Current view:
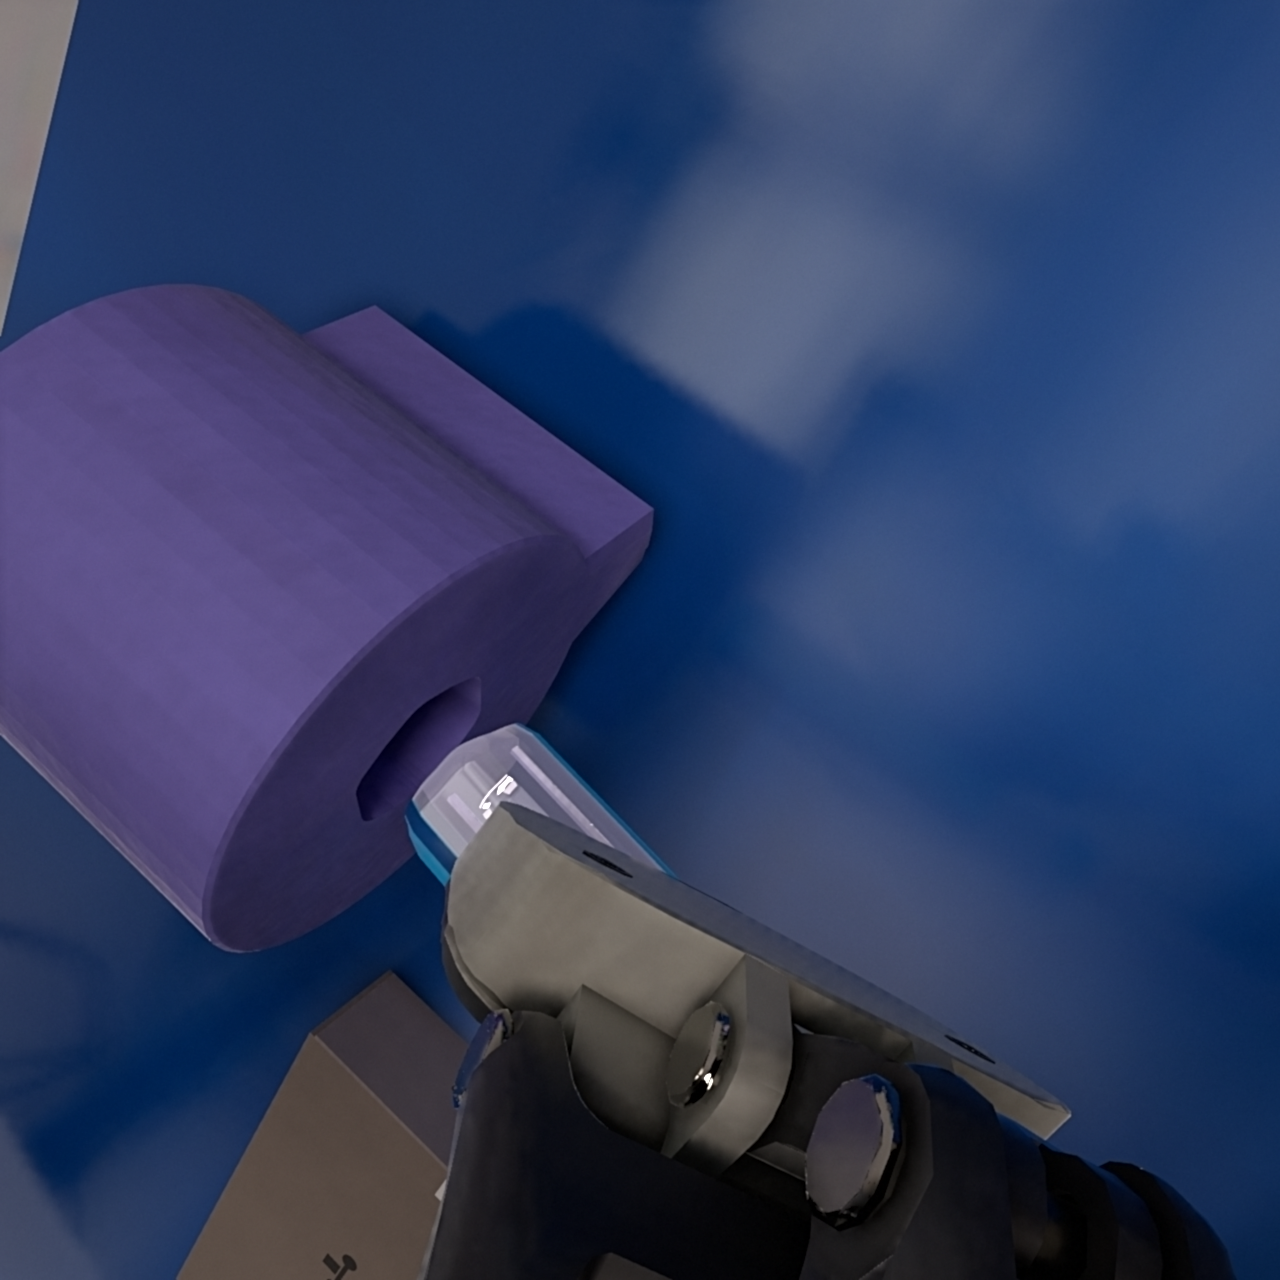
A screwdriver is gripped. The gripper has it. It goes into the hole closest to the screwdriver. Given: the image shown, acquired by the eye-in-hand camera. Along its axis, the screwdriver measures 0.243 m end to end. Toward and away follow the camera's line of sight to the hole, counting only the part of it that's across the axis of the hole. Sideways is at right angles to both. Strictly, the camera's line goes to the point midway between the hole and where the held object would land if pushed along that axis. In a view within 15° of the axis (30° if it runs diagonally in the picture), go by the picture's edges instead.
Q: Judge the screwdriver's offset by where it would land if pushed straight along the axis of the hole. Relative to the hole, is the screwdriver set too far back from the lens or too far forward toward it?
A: Too far back from the lens, 1.6 mm.
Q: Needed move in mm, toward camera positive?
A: 1.6 mm
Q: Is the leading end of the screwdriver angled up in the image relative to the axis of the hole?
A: Yes
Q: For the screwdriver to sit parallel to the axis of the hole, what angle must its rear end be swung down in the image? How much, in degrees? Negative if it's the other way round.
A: -7
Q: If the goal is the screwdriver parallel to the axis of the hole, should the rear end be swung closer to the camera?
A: No
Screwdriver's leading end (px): (457, 771)
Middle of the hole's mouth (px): (422, 749)
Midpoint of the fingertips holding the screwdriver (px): (633, 939)
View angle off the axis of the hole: 71°
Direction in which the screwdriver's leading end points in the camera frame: [-0.68, -0.64, 0.35]
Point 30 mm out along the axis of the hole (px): (586, 890)
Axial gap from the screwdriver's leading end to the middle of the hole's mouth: 5.4 mm
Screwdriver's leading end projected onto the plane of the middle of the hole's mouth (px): (429, 746)
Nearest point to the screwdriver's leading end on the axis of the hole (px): (450, 773)
